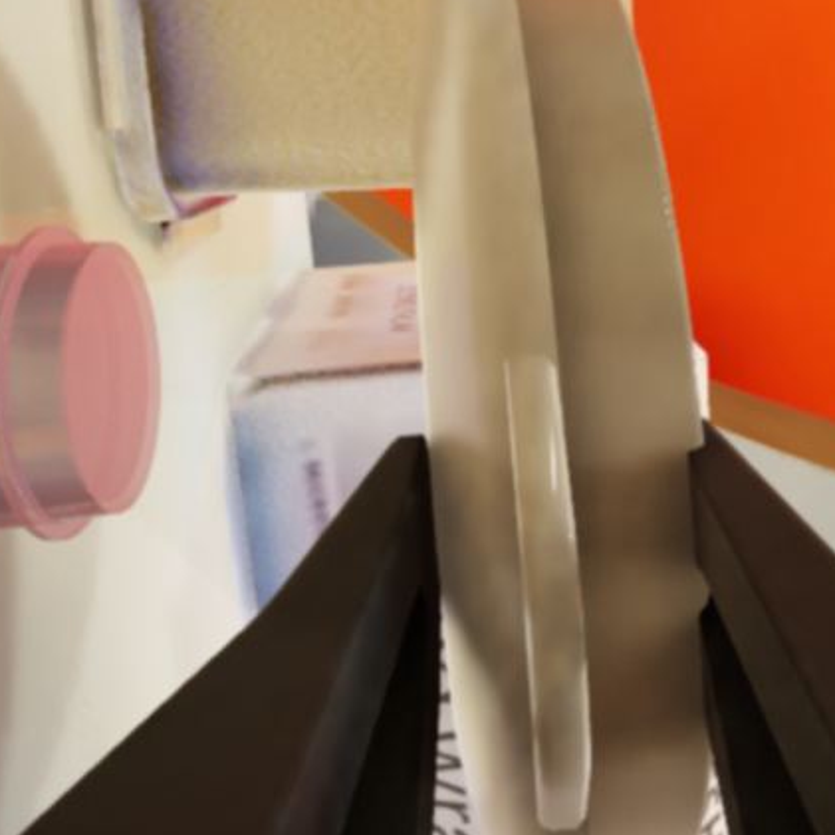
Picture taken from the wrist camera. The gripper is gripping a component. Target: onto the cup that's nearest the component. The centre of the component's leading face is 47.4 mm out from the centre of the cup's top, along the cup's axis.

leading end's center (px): (439, 392)
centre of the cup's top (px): (119, 374)
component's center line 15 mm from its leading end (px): (538, 383)
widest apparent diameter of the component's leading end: 788 px
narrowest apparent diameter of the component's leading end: 27 px
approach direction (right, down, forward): [-1.00, 0.08, -0.03]
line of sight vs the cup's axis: 71°
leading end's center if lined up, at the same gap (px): (436, 347)
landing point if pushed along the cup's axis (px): (120, 420)

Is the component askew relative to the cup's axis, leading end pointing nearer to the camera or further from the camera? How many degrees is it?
nearer, 1°

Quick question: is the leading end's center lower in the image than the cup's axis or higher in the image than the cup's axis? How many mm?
lower, 6.7 mm

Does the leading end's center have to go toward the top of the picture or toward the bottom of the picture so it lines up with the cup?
up
